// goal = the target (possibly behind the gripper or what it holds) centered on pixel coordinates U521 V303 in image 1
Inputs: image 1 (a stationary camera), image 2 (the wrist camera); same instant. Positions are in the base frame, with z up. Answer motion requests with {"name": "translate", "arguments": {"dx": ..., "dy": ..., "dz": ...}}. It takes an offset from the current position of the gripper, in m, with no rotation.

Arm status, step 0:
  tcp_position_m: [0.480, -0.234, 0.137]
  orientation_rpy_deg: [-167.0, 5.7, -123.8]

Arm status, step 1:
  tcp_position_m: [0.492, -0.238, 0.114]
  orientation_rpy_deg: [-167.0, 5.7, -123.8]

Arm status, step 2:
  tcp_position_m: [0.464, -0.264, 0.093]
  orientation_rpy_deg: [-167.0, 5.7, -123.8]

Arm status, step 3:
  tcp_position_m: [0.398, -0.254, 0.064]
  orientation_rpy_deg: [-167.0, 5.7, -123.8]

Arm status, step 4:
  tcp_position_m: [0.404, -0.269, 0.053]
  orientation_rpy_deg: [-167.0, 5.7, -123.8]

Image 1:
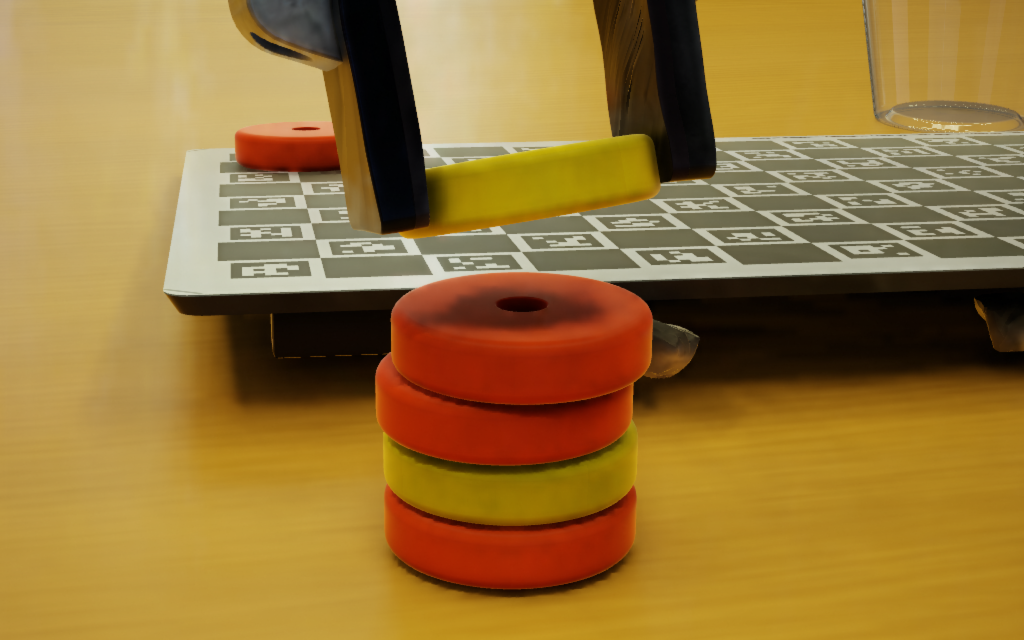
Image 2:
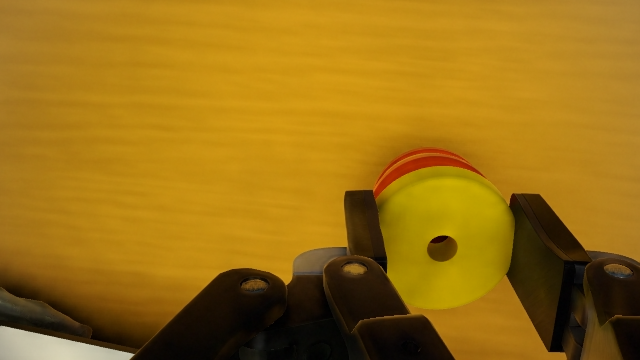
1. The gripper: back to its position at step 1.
{"name": "translate", "arguments": {"dx": 0.088, "dy": 0.031, "dz": 0.061}}
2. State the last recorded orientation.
[-167.0, 5.7, -123.8]
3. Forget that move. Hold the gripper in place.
{"name": "translate", "arguments": {"dx": 0.000, "dy": 0.000, "dz": 0.000}}
